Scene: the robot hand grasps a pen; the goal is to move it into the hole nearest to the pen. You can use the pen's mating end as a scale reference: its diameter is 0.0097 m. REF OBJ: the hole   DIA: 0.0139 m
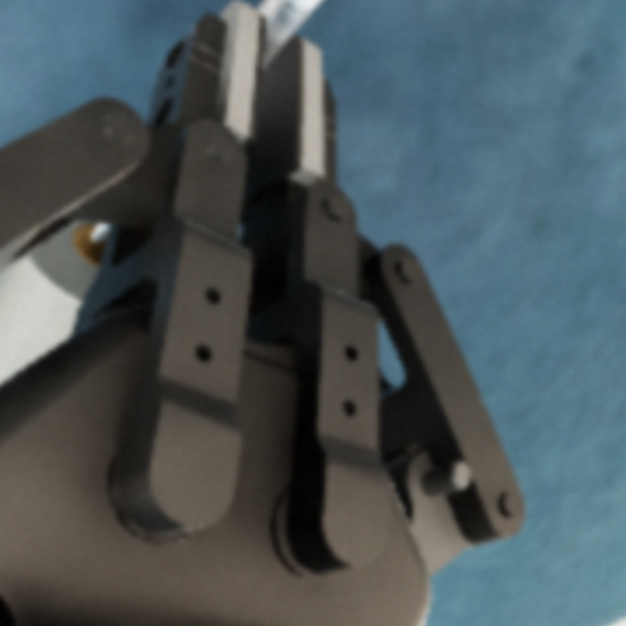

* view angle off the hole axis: 51 degrees
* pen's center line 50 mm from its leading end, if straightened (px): (180, 86)

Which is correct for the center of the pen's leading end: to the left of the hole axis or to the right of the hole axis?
left

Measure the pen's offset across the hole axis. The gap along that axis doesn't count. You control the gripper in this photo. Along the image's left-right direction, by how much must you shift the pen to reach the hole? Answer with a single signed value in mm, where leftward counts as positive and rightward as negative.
-2.6 mm
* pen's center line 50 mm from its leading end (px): (205, 107)

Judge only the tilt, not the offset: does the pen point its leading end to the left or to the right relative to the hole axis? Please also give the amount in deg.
left, 8 degrees

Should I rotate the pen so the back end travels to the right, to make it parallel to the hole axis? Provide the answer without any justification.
no
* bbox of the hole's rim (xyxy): [77, 227, 127, 266]
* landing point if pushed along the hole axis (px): (94, 241)

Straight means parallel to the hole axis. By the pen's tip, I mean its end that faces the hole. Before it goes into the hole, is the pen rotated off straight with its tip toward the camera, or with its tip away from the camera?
It's rotated with its tip away from the camera.

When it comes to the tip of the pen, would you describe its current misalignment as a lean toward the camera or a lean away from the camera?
Away
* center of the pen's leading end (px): (96, 237)
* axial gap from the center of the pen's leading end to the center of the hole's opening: 1.4 mm
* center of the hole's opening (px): (102, 246)
